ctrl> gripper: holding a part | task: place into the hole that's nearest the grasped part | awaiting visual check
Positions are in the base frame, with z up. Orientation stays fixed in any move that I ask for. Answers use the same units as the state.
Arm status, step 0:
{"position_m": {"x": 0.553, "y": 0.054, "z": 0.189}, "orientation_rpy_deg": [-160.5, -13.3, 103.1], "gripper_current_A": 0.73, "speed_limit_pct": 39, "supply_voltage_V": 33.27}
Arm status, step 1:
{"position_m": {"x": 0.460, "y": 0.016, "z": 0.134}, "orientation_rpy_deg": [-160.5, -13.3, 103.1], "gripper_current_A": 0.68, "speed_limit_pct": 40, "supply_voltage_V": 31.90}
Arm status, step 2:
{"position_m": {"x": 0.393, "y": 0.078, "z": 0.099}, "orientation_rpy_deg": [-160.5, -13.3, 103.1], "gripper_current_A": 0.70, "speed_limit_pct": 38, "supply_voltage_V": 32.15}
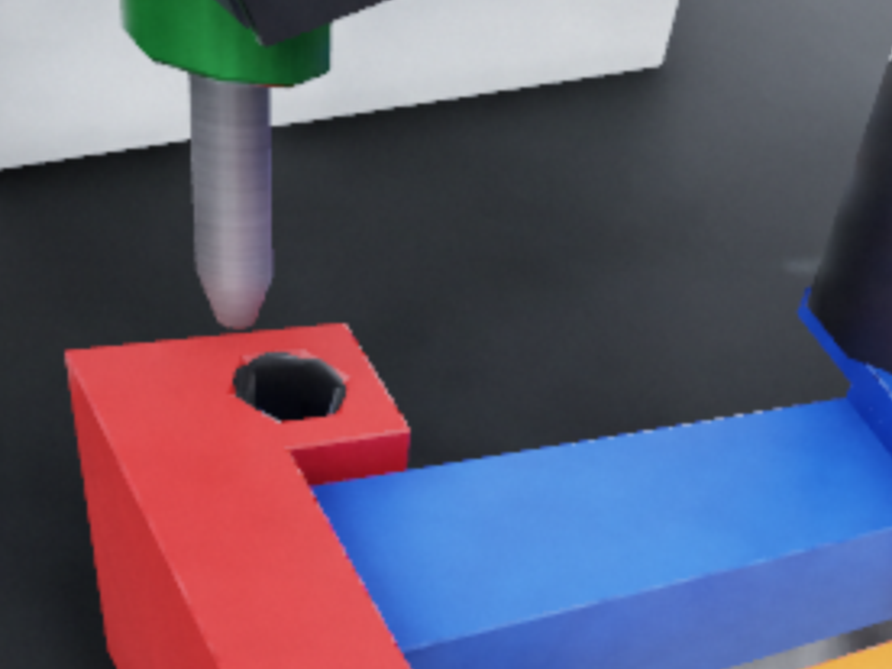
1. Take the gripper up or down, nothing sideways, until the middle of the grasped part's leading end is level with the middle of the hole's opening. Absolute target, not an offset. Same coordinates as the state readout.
{"x": 0.393, "y": 0.078, "z": 0.096}
